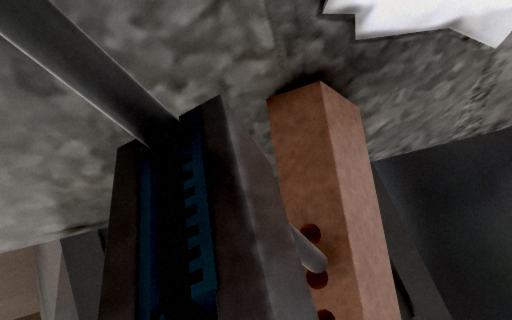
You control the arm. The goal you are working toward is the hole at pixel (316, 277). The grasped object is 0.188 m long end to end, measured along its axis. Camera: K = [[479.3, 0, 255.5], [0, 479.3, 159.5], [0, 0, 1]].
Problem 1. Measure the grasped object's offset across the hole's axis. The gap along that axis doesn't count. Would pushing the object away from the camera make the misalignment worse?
No
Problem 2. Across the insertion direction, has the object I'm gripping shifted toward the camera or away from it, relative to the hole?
It has shifted toward the camera.
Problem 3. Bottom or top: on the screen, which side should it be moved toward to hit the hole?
bottom
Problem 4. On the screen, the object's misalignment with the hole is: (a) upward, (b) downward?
(a) upward
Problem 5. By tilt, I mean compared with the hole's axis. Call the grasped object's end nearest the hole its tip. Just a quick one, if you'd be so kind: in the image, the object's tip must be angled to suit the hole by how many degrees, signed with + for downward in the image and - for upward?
-15°
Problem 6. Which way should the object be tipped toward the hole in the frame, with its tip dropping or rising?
rising
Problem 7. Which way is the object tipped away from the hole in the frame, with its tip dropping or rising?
dropping
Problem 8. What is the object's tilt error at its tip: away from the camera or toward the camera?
The tip is off by 9° away from the camera.
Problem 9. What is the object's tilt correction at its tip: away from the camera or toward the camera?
The tip needs 9° toward the camera.
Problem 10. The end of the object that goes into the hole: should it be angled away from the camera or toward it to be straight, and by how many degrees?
Toward the camera, 9°
